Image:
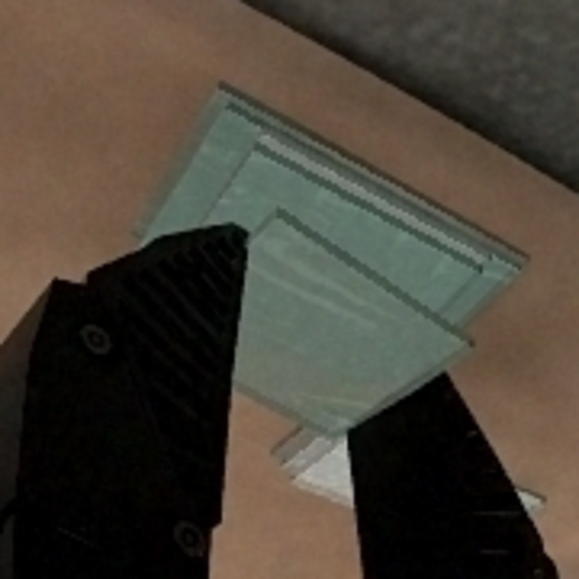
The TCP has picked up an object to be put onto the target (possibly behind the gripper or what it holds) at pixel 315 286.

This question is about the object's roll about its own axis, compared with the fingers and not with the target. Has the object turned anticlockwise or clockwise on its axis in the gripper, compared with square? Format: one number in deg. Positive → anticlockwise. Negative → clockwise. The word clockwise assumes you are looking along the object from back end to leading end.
2
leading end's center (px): (310, 336)
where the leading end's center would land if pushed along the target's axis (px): (312, 308)
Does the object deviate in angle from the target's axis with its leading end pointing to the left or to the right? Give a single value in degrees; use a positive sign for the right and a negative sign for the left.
0
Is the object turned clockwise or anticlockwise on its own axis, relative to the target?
clockwise
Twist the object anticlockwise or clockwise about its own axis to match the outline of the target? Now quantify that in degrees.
7° anticlockwise
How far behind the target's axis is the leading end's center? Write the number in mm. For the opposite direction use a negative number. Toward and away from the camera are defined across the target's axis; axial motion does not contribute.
6
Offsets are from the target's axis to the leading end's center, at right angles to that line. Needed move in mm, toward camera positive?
6 mm
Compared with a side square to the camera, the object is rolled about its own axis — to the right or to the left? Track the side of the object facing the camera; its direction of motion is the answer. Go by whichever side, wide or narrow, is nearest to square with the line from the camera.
right
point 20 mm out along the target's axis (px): (307, 359)
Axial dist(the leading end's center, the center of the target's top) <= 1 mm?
no
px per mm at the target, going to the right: 4.9
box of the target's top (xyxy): [154, 148, 485, 391]
